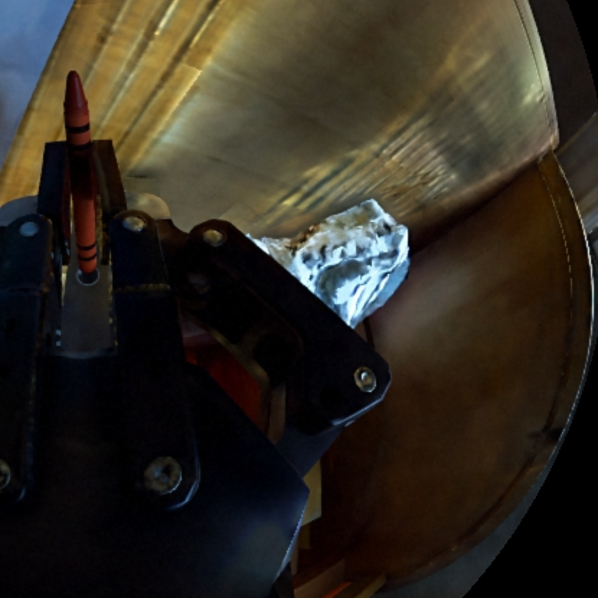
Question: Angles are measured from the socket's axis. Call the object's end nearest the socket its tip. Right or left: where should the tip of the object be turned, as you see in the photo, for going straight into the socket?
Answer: right
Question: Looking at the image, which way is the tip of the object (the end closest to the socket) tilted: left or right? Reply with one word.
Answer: left
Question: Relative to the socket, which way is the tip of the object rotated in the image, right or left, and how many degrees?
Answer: Left, 2 degrees
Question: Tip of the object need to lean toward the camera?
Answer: No
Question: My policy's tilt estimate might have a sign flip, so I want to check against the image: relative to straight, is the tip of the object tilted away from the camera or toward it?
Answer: The tip is tilted toward the camera.
